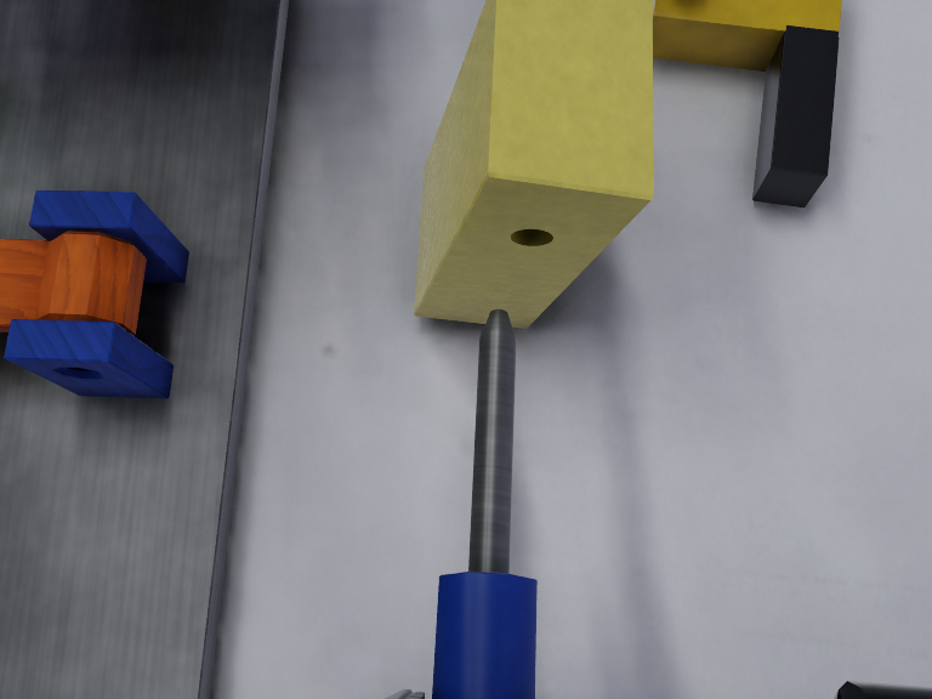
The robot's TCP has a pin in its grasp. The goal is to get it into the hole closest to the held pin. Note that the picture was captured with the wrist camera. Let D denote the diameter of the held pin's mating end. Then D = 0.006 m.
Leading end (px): (498, 311)
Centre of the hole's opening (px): (531, 237)
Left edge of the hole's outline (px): (510, 237)
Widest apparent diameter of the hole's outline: 43 px
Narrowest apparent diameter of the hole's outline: 17 px
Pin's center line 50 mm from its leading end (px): (486, 628)
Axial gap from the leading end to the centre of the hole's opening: 14 mm
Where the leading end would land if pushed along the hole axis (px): (502, 235)
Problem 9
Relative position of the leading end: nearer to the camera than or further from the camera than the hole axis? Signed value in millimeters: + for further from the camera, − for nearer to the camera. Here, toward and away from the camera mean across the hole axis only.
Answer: -1
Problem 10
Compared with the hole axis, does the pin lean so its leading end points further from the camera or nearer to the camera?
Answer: Further
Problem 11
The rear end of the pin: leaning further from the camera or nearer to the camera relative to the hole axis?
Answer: Nearer
